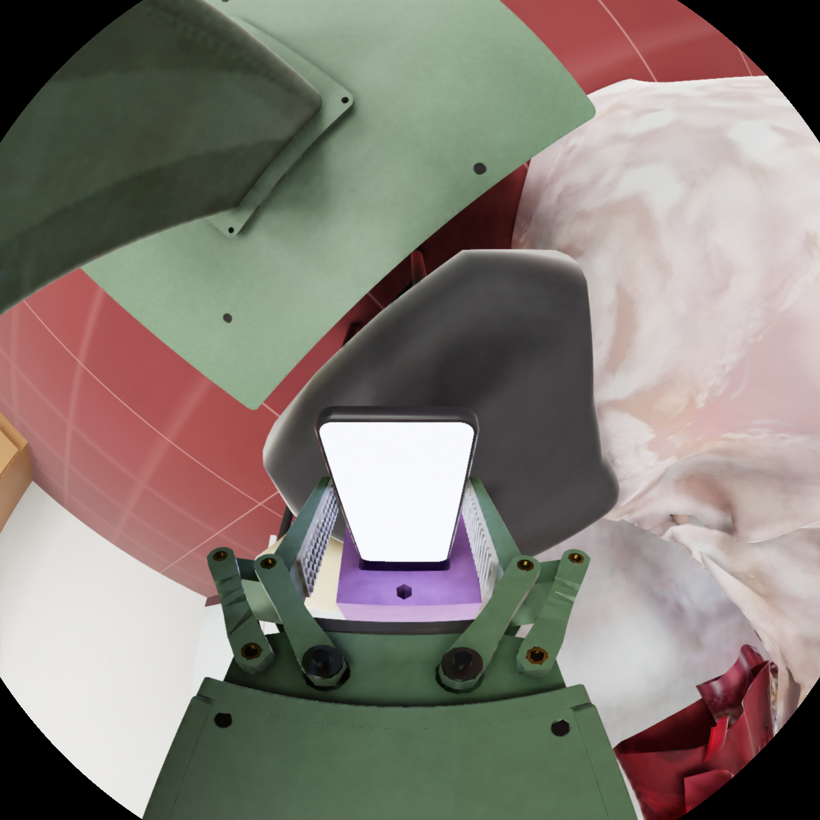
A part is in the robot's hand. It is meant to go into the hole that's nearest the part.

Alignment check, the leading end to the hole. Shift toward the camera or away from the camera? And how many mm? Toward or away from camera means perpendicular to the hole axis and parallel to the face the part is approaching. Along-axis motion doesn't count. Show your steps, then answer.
Leading end at [404, 557], hole at [404, 563]
Gap along the axis ≈ 11.4 mm
Pushed straight in, it lands at [404, 564]
Its miss has a component of 0.2 px toward the camera
Scale that way ≈ 1.06 px/mm
Offset = 0.2 / 1.06 = 0.2 mm
Final answer: away, 0.2 mm

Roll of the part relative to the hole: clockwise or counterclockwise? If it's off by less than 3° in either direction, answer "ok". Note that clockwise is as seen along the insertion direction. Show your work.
Across its leading end, its midline runs from [366, 556] to [442, 557]
Matched to the hole, that would run from [366, 557] to [442, 557]
So it's rolled about 0°
Final answer: ok

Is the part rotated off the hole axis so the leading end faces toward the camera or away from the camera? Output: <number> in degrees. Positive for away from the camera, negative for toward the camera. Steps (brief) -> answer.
If it were straight, the part would be seen about 27° from end-on
It's seen about 21° from end-on
Its tail end leans 27 - 21 = 6° toward the camera, so its leading end points away from the camera
Final answer: 6

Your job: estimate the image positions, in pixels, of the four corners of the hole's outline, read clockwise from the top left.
[359, 555], [449, 555], [450, 570], [358, 570]

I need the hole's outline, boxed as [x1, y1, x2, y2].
[358, 555, 450, 570]

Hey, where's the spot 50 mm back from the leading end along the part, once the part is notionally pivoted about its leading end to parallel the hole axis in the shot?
[402, 525]

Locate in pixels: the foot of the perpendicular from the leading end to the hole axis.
[404, 557]

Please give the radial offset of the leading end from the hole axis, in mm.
0.3 mm
